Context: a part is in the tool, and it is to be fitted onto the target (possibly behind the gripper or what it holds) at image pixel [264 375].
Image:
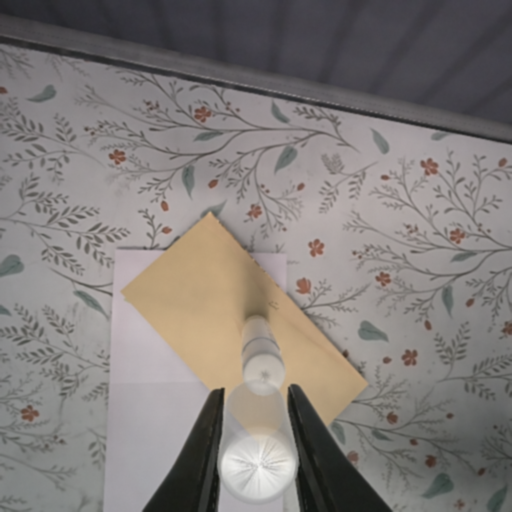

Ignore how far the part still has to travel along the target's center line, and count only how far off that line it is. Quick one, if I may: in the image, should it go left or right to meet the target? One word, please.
right

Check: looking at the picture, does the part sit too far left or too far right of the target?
Too far left

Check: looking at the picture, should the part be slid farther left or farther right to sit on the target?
Farther right

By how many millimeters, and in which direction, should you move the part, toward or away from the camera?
2 mm toward the camera

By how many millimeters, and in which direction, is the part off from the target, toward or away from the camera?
2 mm away from the camera

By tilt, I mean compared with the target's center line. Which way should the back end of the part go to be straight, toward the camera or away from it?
Toward the camera, by 3.2°.

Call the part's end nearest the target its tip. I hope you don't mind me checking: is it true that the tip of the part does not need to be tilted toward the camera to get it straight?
Yes

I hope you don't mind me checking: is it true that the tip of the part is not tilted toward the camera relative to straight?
No
